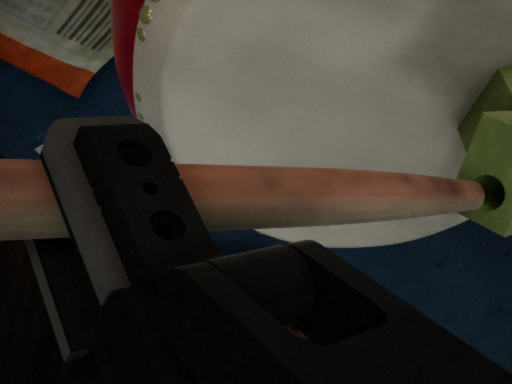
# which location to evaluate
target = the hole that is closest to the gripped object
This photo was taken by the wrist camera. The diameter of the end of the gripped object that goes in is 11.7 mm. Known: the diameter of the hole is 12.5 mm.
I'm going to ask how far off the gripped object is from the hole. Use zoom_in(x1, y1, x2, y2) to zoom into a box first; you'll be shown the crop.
zoom_in(352, 140, 512, 300)
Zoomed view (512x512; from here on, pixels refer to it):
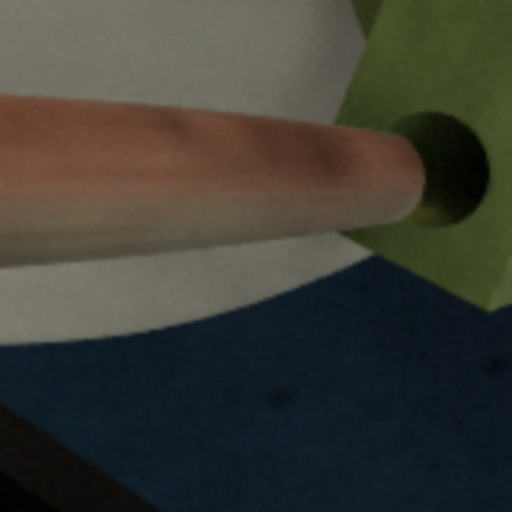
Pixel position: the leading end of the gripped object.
x=393, y=177
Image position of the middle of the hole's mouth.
x=430, y=169
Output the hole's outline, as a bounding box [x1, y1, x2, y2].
[374, 111, 489, 228]
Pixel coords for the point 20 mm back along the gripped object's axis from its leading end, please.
x=267, y=178
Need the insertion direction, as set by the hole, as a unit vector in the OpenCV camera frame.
[0.69, -0.11, 0.71]
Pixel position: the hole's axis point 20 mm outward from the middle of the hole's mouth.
x=345, y=192
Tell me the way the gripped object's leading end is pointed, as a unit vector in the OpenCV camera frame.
[0.82, 0.00, 0.57]
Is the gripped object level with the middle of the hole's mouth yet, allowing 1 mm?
No
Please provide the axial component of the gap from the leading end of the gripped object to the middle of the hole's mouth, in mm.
8.8
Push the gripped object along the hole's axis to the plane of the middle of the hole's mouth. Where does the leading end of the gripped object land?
x=429, y=168
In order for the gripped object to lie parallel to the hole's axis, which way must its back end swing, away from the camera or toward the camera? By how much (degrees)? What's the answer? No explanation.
9° toward
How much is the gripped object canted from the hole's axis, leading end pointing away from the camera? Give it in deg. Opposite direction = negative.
-9
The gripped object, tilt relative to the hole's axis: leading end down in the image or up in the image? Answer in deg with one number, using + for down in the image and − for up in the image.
9
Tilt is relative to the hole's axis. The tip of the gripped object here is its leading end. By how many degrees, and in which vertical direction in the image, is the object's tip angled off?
9° down
